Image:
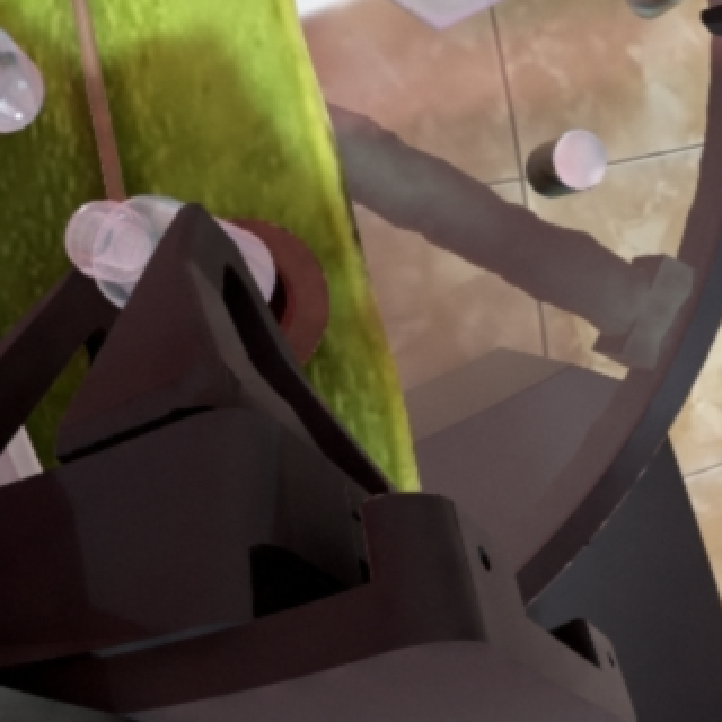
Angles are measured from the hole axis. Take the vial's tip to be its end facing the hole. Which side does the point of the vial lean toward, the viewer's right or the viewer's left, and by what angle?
The viewer's right, 27.4°
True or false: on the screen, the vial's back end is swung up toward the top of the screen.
True
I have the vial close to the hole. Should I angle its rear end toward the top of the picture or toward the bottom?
Bottom
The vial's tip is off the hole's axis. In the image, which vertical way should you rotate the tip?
Up
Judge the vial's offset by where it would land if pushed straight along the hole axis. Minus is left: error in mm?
-2.5 mm
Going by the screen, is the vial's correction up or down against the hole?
The correction is down on the screen.
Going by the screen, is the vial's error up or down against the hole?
The error is up on the screen.
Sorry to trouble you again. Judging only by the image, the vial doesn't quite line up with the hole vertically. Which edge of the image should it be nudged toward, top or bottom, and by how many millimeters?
Bottom, 5.6 mm
